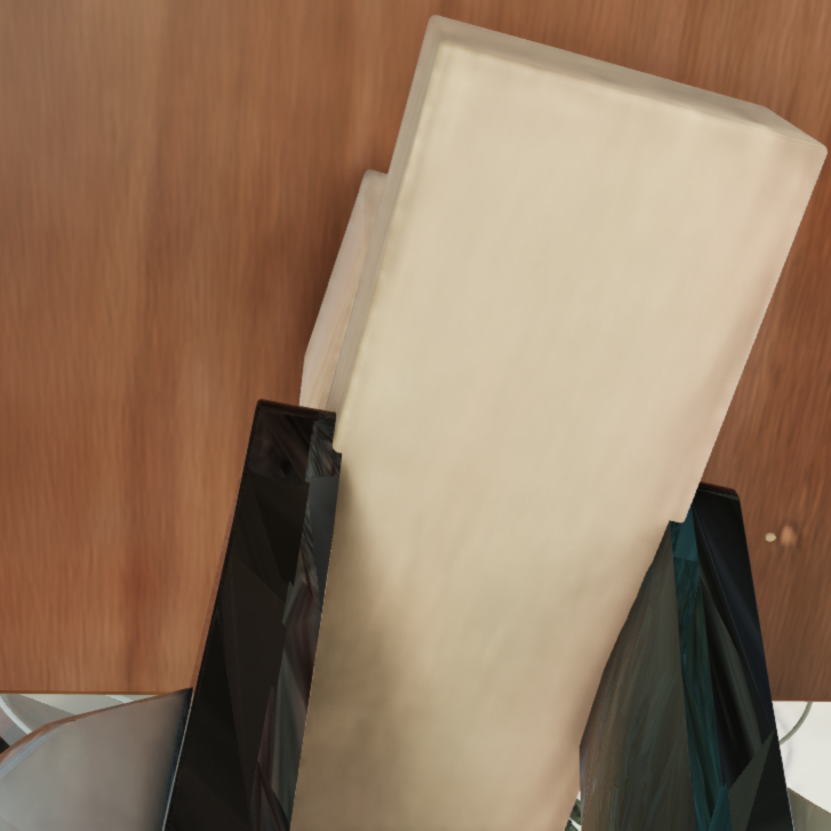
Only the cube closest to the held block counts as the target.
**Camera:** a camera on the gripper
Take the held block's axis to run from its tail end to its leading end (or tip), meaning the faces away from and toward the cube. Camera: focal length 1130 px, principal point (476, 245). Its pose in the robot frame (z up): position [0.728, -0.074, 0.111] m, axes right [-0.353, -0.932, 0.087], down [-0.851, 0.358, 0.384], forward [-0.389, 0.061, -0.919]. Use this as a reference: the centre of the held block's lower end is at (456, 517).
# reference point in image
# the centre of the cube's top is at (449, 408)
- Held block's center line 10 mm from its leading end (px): (465, 582)
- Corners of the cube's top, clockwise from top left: (364, 255), (619, 329), (525, 543), (285, 486)
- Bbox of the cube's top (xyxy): [285, 255, 619, 543]
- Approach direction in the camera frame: [-0.09, -0.38, 0.92]
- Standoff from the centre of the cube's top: 19.1 mm
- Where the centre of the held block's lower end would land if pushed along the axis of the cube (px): (444, 412)
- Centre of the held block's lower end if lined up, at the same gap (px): (463, 513)
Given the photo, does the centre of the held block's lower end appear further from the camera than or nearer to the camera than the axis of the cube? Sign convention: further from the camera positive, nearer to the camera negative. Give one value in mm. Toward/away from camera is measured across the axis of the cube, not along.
0.3
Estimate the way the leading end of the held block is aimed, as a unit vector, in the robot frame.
[-0.05, 0.02, -1.00]
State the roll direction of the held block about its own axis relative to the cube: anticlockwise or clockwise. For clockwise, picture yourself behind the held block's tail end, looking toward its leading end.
Anticlockwise
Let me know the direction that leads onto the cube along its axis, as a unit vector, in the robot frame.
[0.00, 0.00, -1.00]
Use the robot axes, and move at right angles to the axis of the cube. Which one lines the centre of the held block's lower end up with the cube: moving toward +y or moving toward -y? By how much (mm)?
0.7 mm -y
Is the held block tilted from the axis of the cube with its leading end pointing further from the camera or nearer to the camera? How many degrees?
3° further
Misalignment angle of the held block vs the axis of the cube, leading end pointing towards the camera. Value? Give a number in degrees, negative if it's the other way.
-3
